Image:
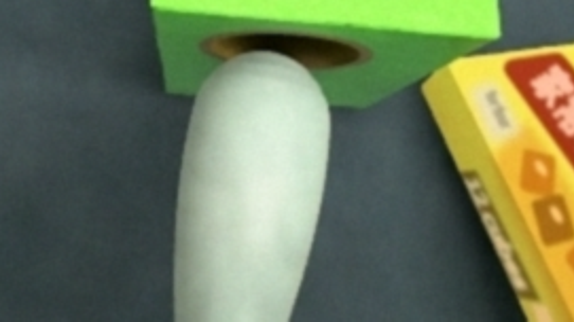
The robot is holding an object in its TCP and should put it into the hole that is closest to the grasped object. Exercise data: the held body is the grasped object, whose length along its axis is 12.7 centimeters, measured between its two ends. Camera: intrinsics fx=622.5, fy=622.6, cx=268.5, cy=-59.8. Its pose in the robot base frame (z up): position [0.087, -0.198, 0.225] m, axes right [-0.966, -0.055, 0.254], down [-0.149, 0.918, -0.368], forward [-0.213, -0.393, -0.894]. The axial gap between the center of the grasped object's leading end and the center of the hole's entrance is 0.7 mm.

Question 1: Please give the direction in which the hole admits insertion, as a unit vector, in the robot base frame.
[0.00, -1.00, 0.00]

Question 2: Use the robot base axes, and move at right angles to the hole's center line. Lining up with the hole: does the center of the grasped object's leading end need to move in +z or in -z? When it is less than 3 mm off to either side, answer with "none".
none

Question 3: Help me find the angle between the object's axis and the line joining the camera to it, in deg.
69

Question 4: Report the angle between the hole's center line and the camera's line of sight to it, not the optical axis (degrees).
77

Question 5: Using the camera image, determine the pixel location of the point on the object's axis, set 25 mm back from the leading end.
(254, 160)

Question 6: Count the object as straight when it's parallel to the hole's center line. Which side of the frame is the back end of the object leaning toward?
Left

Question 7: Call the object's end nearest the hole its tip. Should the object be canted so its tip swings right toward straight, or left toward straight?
Left

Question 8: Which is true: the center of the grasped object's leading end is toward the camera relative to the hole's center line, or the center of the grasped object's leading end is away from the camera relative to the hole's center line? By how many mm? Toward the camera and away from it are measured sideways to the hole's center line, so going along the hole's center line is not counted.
Can't tell exactly from this view: probably between 8 mm toward and 2 mm away. I'd look again from closer, or from another side.

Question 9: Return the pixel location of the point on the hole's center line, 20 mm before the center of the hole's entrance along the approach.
(281, 138)

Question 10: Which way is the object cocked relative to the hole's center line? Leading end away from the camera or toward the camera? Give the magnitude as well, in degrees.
8° away

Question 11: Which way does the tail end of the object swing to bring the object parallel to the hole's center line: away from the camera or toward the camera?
away

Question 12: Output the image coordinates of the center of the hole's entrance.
(285, 52)

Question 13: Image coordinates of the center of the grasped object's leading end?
(271, 55)

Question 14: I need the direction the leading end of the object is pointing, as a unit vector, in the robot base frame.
[-0.13, -0.99, -0.11]
